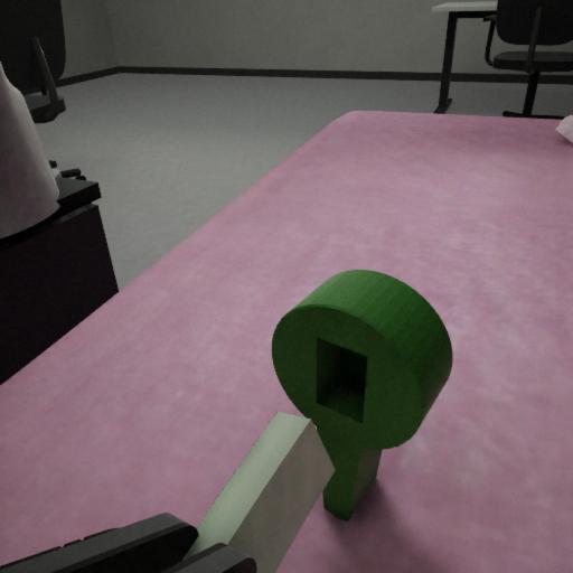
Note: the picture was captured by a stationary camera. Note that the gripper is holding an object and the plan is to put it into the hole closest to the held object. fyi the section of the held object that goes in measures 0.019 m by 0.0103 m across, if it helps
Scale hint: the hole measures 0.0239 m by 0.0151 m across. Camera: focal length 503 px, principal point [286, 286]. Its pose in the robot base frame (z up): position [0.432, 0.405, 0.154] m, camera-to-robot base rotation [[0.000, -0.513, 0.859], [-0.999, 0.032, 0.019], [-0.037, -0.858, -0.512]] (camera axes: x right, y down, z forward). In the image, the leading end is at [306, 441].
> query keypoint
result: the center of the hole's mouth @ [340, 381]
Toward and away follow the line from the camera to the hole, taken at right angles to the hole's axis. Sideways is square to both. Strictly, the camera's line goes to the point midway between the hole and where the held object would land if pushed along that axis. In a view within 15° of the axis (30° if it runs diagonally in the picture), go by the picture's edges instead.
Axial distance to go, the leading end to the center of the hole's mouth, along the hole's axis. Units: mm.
21.3 mm
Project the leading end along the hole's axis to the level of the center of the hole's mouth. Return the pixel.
[348, 389]
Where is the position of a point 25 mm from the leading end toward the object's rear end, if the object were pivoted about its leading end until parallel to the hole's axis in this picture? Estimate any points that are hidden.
[242, 519]
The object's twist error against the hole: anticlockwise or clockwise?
The twist error is anticlockwise.
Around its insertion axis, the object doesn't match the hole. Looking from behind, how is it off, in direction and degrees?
Counter-clockwise by 15°
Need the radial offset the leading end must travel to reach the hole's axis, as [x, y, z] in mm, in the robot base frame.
[1.6, 2.3, 1.8]
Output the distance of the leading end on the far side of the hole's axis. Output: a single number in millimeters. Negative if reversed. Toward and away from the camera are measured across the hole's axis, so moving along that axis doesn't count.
0.4
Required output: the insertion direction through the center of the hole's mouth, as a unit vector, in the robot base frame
[0.82, -0.57, 0.00]
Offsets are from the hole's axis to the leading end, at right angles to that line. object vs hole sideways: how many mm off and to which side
3.3 mm, right
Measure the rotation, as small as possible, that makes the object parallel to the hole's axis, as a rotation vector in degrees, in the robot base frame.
[6, 9, -4]
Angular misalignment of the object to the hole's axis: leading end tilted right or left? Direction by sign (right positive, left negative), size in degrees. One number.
-8
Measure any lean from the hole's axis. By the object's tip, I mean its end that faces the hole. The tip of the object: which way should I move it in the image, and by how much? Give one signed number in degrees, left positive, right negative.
-8°
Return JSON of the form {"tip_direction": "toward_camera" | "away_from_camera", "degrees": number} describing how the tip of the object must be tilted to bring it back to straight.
{"tip_direction": "away_from_camera", "degrees": 8}
